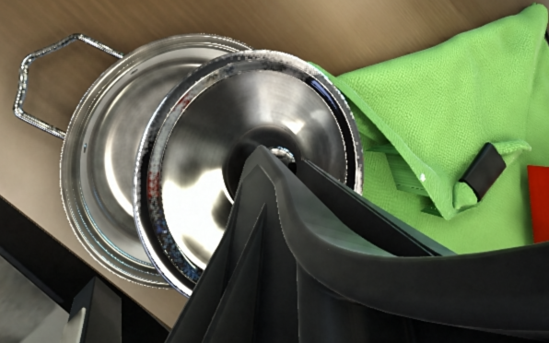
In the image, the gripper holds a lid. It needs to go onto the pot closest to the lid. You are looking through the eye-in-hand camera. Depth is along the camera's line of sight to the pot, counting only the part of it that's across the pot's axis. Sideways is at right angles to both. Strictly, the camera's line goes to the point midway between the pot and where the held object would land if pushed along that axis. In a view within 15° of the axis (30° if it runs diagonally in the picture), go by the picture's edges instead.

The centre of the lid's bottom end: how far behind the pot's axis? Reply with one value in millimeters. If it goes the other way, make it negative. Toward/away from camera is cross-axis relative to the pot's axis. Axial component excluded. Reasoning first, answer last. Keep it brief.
Leading end at (264, 167), pot at (204, 149)
Gap along the axis ≈ 10.2 mm
Pushed straight on, it lands at (255, 165)
Its miss has a component of 53.5 px away from the viewer
Scale that way ≈ 2.26 px/mm
Offset = 53.5 / 2.26 = 23.7 mm
So: +23.7
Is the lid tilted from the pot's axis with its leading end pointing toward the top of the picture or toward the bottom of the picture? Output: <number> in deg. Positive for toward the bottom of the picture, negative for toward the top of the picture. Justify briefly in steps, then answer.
Leading end at (264, 167)
10 mm back along its center line: (274, 170)
If it were straight, that would be at (274, 169)
The difference has a component of 0.2 px toward the bottom of the picture
At about 2.78 px/mm, that's 0.2 / 2.78 = 0.1 mm
Its tail end leans asin(0.1 / 10) = 1° that way, so its leading end points toward the top of the picture
So: -1
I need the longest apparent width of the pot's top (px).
265 px
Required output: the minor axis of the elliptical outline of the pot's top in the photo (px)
239 px
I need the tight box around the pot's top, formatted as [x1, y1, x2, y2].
[60, 33, 309, 289]
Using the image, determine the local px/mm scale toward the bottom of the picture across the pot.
2.6
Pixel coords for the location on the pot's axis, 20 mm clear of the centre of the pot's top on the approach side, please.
(216, 151)
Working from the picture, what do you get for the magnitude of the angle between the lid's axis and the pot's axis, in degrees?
0°
